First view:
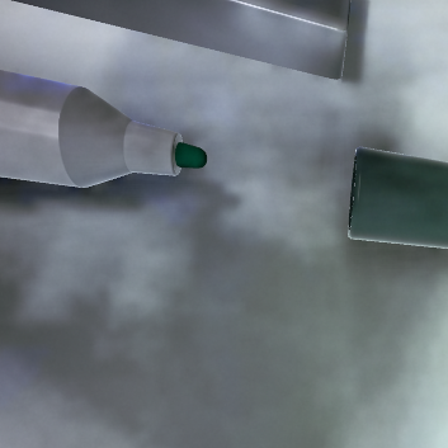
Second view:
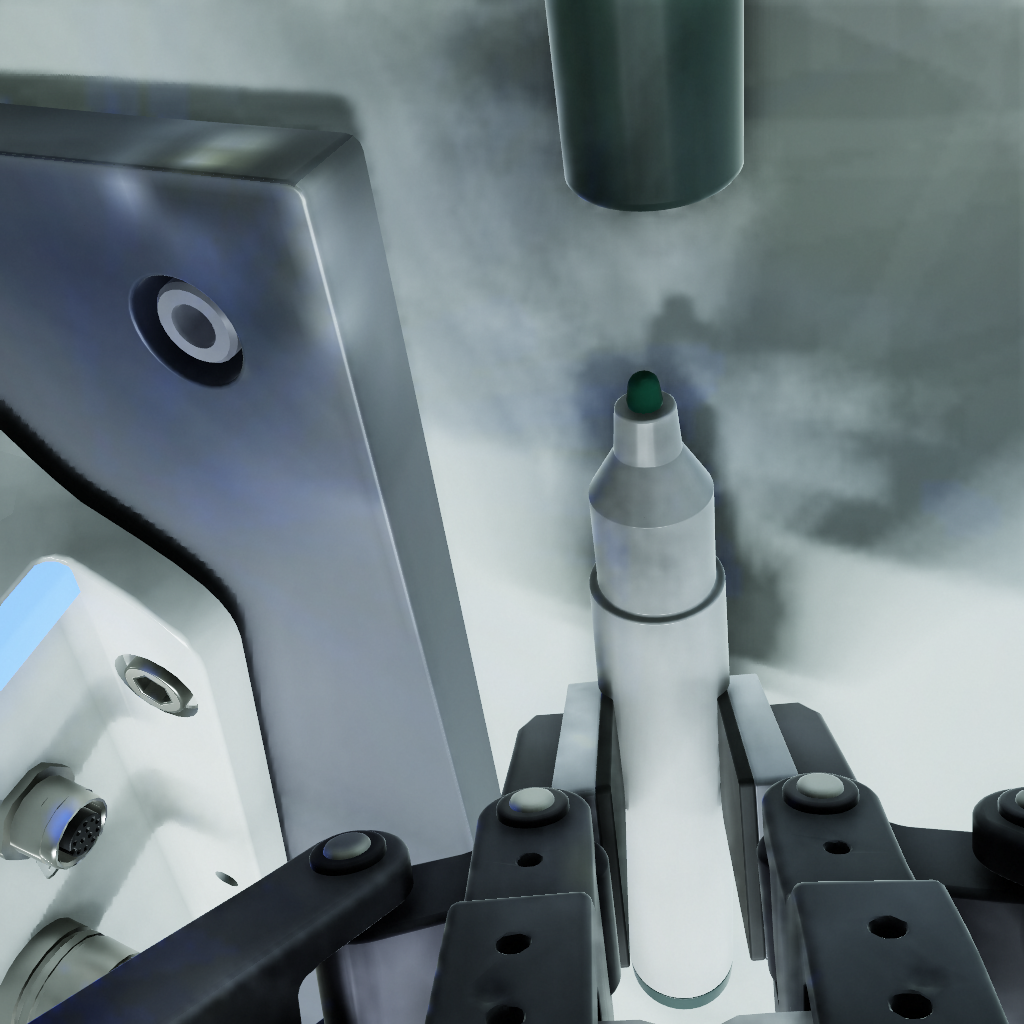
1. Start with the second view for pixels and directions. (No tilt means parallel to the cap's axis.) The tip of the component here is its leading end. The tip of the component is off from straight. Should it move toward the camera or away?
toward
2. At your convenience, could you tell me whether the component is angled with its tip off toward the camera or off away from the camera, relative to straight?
Away
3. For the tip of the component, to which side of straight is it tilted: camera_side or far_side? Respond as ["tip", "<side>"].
["tip", "far_side"]
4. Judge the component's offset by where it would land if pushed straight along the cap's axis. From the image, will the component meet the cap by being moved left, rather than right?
No
